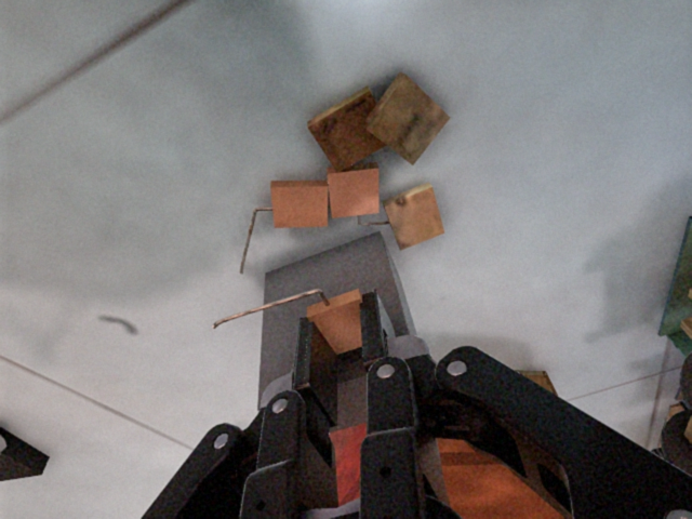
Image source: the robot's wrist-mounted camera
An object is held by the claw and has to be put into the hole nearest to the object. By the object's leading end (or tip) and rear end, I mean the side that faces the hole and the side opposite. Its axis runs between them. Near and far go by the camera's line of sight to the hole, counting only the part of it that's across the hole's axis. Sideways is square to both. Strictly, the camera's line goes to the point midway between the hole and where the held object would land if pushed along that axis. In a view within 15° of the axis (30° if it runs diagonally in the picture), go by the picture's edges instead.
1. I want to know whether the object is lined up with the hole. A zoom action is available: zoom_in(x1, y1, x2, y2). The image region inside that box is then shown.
zoom_in(300, 280, 420, 400)
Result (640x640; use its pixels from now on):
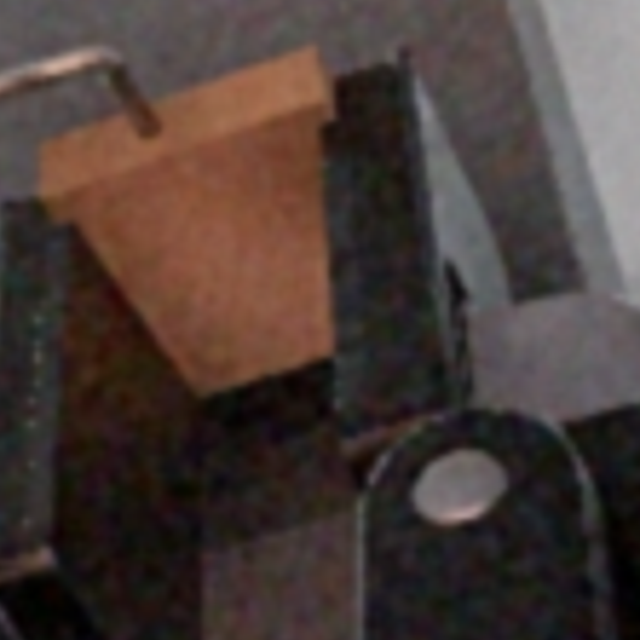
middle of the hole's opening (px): (331, 373)
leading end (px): (310, 331)
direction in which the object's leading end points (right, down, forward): [0.38, 0.71, 0.59]
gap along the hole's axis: 3.4 mm
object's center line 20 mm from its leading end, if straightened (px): (212, 180)
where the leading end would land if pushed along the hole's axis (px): (325, 355)
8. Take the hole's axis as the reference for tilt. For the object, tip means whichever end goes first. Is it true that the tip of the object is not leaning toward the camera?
No
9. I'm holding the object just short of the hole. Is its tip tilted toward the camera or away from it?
Toward the camera.
